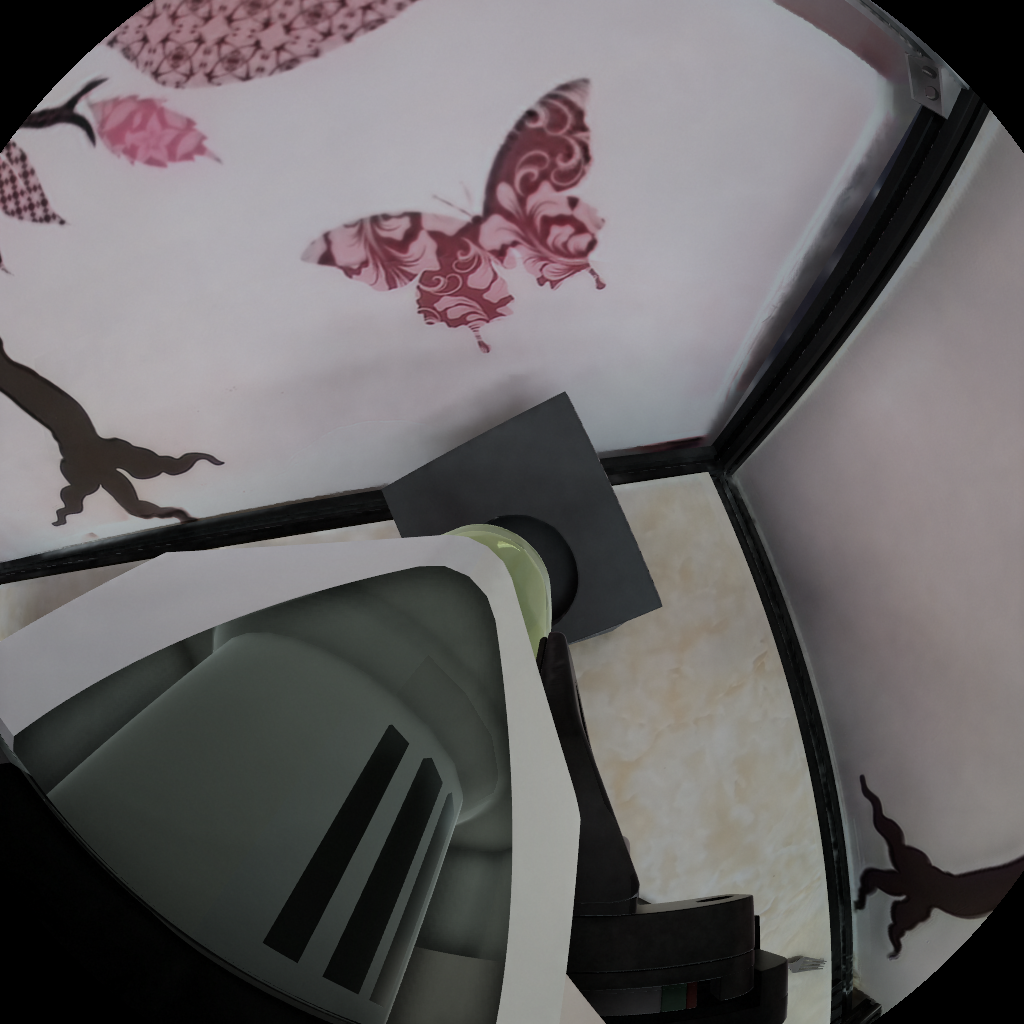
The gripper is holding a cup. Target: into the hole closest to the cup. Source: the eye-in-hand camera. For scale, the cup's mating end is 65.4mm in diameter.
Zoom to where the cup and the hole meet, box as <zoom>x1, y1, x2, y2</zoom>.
<zoom>340, 450, 630, 740</zoom>
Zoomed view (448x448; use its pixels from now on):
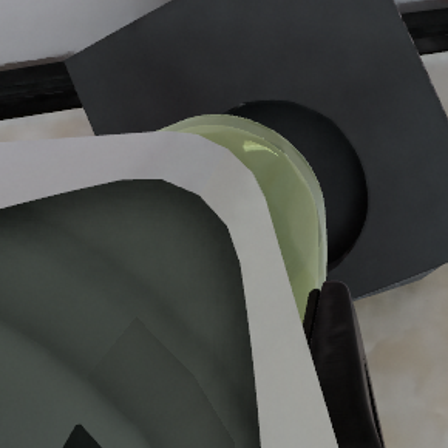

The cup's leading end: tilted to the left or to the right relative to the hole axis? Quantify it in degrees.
Left, 1.7°

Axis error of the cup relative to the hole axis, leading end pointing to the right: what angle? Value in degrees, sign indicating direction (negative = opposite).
-1.7

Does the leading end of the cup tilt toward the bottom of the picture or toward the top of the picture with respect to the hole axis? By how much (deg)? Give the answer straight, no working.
Up, 11.7°

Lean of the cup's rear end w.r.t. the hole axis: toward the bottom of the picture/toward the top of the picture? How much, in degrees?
Down, 11.7°

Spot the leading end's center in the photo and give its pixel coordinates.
(227, 207)

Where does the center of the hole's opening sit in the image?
(272, 195)

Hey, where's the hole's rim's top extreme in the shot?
(272, 98)

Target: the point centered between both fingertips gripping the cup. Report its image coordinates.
(298, 310)

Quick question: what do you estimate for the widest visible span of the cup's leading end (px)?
197 px

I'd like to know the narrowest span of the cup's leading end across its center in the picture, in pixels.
169 px

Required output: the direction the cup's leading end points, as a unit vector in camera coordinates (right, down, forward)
[0.22, -0.27, 0.94]

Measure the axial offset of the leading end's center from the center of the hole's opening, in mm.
27 mm

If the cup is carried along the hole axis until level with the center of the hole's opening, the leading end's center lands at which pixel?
(251, 190)

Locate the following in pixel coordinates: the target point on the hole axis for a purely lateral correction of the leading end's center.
(250, 213)
